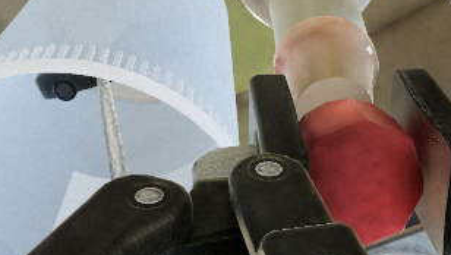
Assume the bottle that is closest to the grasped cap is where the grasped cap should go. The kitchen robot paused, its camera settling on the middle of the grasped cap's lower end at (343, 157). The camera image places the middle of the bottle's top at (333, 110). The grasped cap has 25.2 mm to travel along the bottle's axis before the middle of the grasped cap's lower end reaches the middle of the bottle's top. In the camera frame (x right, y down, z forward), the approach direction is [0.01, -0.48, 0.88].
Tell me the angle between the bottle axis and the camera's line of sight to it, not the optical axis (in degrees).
33°
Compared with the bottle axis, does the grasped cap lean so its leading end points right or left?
left
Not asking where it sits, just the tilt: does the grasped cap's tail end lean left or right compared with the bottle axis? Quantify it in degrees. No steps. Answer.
right, 8°
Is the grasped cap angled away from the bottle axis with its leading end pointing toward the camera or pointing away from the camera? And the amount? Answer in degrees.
away, 13°
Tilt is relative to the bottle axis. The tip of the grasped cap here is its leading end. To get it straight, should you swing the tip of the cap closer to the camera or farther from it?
closer
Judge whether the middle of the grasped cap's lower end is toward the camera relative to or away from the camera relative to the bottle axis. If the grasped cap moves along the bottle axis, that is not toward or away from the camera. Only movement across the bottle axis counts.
toward
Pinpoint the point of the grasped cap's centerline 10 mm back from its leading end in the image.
(354, 176)
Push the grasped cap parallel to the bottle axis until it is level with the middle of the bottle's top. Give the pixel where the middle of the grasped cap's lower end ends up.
(331, 91)
